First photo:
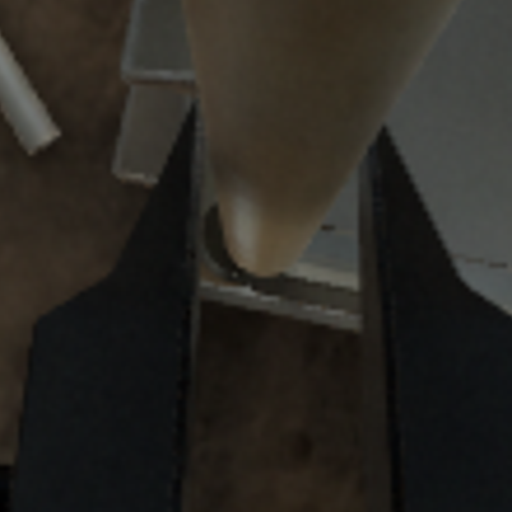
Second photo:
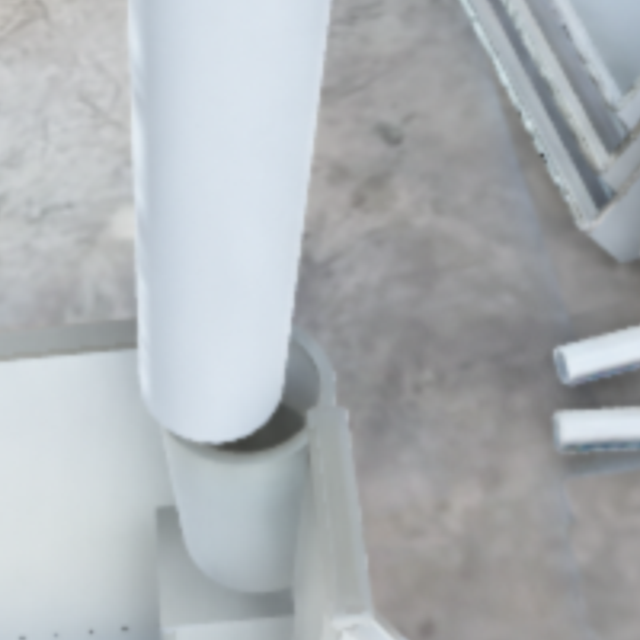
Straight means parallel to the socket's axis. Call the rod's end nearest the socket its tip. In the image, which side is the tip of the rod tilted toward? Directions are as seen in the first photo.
Right
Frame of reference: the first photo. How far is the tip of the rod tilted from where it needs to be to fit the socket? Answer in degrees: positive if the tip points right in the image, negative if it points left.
+5°
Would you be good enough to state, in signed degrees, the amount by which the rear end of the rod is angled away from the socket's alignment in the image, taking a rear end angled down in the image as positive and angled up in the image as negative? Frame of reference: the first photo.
-2°
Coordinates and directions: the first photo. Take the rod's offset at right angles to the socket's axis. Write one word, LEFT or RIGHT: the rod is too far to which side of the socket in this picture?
RIGHT
